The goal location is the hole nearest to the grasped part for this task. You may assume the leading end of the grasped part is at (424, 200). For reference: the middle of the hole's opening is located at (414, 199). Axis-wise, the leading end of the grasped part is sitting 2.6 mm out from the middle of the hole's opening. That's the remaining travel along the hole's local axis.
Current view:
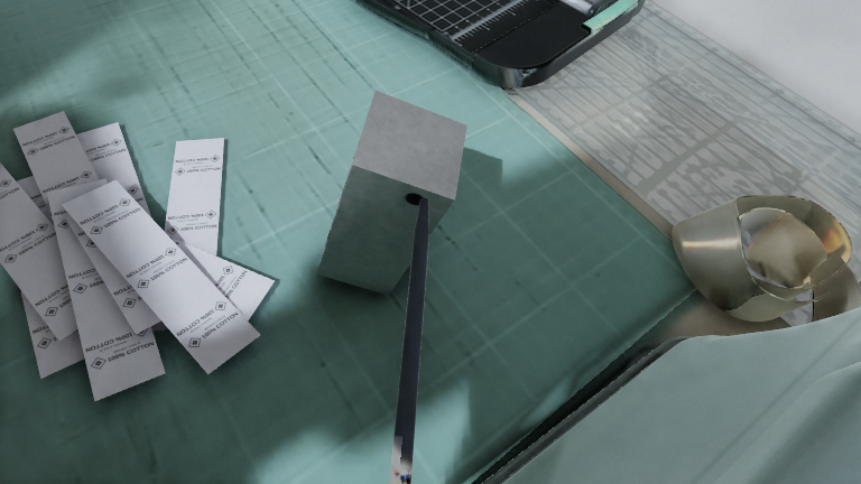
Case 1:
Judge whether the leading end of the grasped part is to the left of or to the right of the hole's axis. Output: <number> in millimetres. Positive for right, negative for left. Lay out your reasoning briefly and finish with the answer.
Leading end at (424, 200), hole at (414, 199)
Gap along the axis ≈ 2.6 mm
Pushed straight in, it lands at (425, 194)
Its miss has a component of 10.0 px right
Scale that way ≈ 3.21 px/mm
Offset = 10.0 / 3.21 = 3.1 mm
=> 3.1

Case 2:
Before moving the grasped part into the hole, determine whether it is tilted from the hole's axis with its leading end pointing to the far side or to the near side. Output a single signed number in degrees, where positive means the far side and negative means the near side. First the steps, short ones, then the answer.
Leading end at (424, 200)
50 mm back along its center line: (411, 361)
If it were straight, that would be at (392, 357)
The difference has a component of 1.1 px to the far side
At about 1.29 px/mm, that's 1.1 / 1.29 = 0.9 mm
Its rear end leans asin(0.9 / 50) = 1° that way, so its leading end points to the near side
=> -1

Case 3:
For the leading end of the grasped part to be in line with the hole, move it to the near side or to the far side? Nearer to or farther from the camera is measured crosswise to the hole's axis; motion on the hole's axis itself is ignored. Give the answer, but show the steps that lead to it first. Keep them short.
Leading end at (424, 200), hole at (414, 199)
Gap along the axis ≈ 2.6 mm
Pushed straight in, it lands at (425, 194)
Its miss has a component of 7.5 px to the near side
Scale that way ≈ 1.96 px/mm
Offset = 7.5 / 1.96 = 3.8 mm
=> Far side

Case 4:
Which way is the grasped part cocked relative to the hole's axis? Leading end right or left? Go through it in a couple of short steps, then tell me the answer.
Leading end at (424, 200)
50 mm back along its center line: (411, 361)
If it were straight, that would be at (392, 357)
The difference has a component of 18.9 px right
At about 3.98 px/mm, that's 18.9 / 3.98 = 4.7 mm
Its rear end leans asin(4.7 / 50) = 5° that way, so its leading end points left
=> Left

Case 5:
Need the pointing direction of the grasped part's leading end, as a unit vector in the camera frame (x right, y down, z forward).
[0.06, -0.85, 0.52]

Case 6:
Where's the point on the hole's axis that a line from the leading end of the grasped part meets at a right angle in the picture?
(413, 205)
